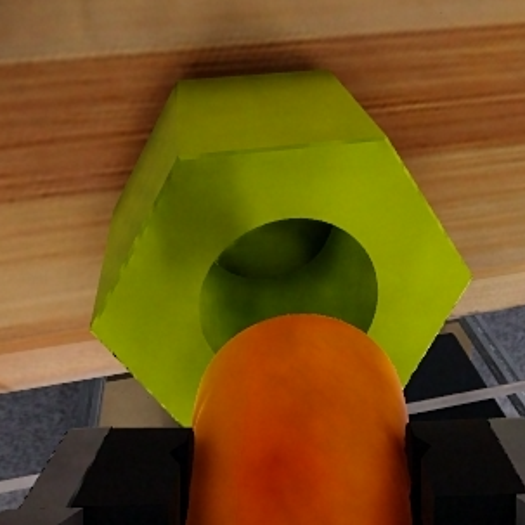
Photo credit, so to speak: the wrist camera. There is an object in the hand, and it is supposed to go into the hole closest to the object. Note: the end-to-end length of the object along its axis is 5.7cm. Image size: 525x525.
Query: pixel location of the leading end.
(302, 410)
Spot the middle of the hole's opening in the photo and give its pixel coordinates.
(292, 303)
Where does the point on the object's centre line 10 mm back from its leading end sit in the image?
(303, 458)
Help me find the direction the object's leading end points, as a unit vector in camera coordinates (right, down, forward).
[-0.04, -0.20, 0.98]
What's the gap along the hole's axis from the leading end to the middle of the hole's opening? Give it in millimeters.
19 mm
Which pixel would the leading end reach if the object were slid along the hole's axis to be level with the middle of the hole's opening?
(283, 332)
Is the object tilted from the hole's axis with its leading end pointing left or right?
right
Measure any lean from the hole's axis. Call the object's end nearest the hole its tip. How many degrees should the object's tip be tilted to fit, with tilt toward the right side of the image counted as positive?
-7.9°
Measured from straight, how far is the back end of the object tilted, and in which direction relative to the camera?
8.5°, toward the camera
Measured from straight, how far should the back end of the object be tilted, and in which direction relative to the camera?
8.5°, away from the camera
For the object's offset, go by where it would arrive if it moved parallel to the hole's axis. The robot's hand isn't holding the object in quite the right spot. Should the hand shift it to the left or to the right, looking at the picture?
It should shift it to the right.
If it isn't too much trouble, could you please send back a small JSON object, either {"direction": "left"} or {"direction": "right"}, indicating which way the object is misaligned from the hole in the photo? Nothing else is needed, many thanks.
{"direction": "left"}
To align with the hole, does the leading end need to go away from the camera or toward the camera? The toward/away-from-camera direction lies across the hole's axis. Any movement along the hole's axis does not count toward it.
toward
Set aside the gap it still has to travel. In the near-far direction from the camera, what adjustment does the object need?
Move it nearer the camera.
